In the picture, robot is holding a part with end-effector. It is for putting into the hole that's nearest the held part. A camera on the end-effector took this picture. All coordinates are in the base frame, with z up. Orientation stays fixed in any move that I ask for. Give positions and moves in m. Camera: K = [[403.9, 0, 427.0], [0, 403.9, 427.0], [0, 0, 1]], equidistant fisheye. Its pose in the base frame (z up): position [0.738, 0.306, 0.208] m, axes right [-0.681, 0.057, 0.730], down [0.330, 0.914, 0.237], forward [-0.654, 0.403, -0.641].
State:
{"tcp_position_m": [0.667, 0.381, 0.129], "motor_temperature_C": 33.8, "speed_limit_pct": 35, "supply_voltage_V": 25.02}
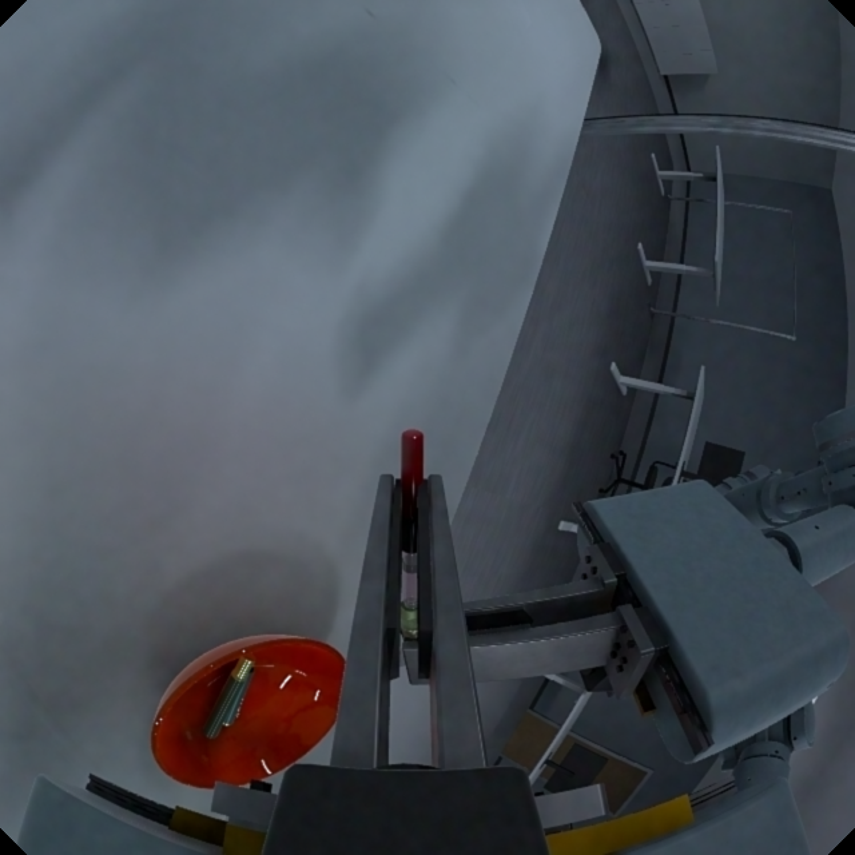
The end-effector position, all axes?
[0.667, 0.381, 0.129]
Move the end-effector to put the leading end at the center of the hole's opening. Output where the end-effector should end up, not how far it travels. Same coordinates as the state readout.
[0.666, 0.384, 0.127]
